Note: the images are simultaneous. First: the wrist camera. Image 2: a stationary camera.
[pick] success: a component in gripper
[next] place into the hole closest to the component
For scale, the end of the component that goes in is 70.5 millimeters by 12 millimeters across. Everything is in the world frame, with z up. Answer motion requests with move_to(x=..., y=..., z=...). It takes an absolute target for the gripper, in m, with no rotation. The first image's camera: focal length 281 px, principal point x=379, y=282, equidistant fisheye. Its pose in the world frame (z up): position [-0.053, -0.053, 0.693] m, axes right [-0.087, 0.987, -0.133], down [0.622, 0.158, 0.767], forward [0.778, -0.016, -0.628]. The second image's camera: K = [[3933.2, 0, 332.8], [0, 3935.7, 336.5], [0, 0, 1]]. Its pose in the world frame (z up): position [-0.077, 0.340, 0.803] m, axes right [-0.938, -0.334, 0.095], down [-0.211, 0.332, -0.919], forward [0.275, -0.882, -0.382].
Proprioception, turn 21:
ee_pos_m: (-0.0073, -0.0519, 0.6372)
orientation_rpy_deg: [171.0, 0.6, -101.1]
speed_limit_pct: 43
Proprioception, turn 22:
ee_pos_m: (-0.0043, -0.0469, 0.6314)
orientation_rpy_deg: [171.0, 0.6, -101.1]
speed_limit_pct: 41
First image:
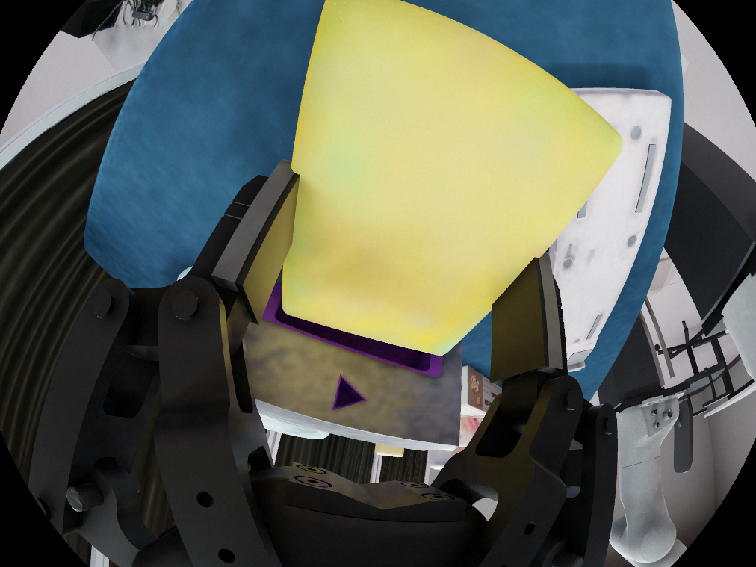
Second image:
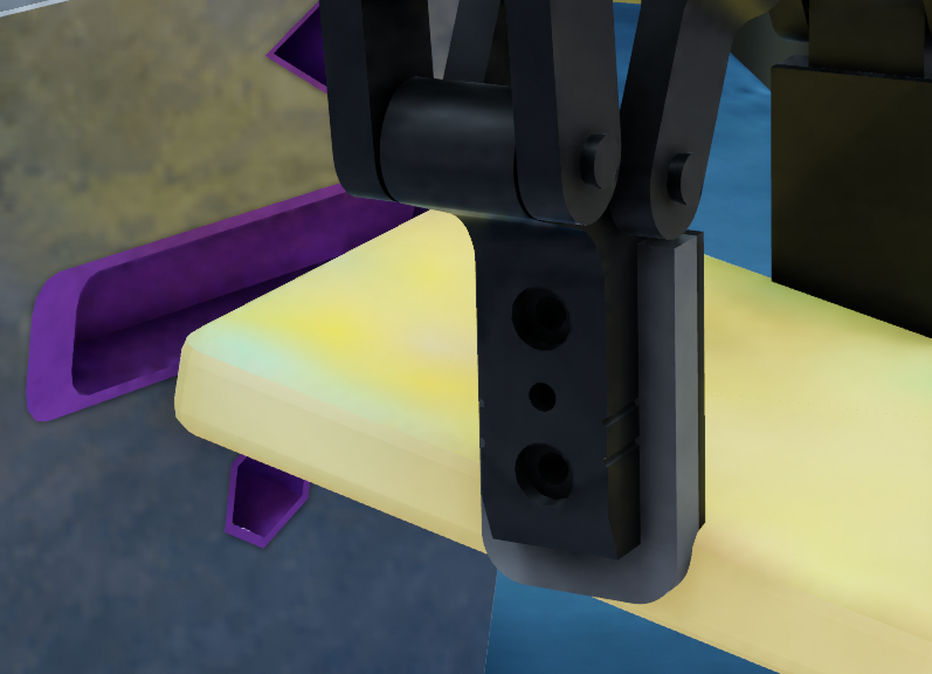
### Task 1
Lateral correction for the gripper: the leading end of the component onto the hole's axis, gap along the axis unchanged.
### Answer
move_to(x=-0.0045, y=-0.0475, z=0.6321)
